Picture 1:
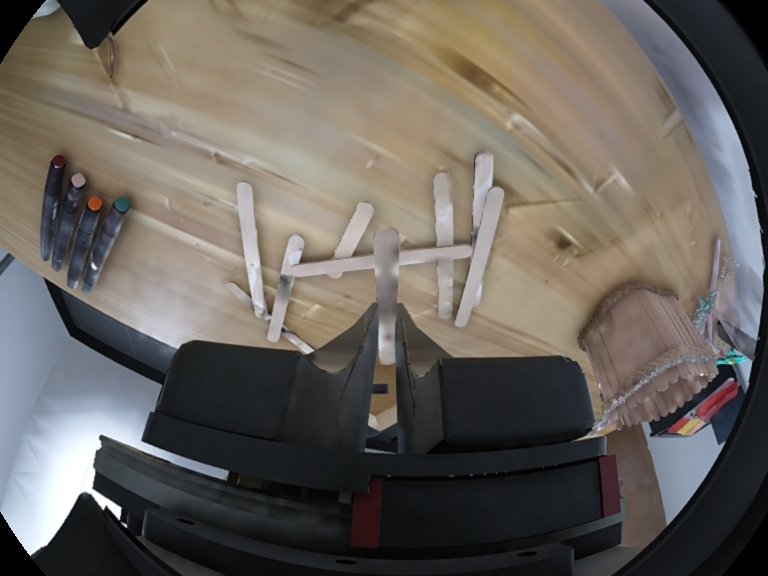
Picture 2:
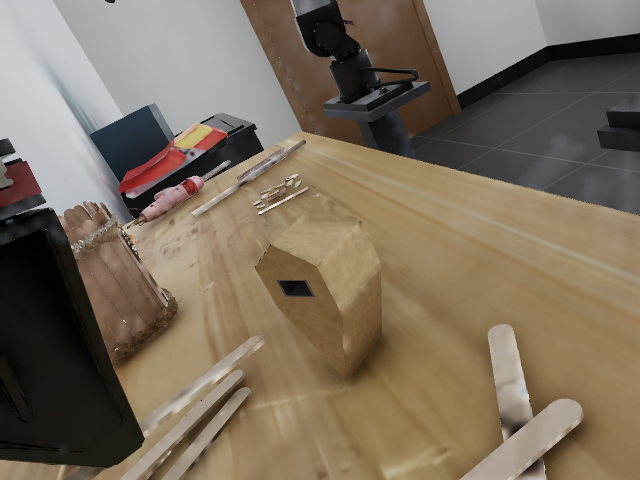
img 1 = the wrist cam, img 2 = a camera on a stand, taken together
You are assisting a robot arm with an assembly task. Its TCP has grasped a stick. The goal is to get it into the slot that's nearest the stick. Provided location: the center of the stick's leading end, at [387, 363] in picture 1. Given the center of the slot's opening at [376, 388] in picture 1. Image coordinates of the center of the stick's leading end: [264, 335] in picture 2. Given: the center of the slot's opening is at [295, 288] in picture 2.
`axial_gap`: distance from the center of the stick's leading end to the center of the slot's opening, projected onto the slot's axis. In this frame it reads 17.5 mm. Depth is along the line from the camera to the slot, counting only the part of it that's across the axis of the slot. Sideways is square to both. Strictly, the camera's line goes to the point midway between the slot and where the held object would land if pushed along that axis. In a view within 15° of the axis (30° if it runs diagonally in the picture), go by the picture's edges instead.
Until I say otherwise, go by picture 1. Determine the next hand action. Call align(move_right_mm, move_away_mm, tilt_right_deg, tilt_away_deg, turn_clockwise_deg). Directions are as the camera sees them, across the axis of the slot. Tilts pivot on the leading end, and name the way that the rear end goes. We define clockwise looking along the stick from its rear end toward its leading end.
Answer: align(-10.5, -7.7, -3, 8, 6)
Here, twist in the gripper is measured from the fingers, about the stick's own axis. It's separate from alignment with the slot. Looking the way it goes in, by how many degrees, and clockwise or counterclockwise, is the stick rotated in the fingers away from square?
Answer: It's rotated 8° counterclockwise away from square.
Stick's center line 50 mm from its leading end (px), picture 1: [386, 323]
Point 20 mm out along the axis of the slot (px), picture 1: [372, 374]
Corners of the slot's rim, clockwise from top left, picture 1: [365, 384], [387, 384], [386, 393], [365, 393]
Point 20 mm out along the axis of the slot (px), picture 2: [262, 321]
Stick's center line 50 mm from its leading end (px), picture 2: [152, 421]
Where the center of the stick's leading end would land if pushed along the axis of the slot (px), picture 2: [291, 306]
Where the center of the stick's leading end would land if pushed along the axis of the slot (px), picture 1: [389, 376]
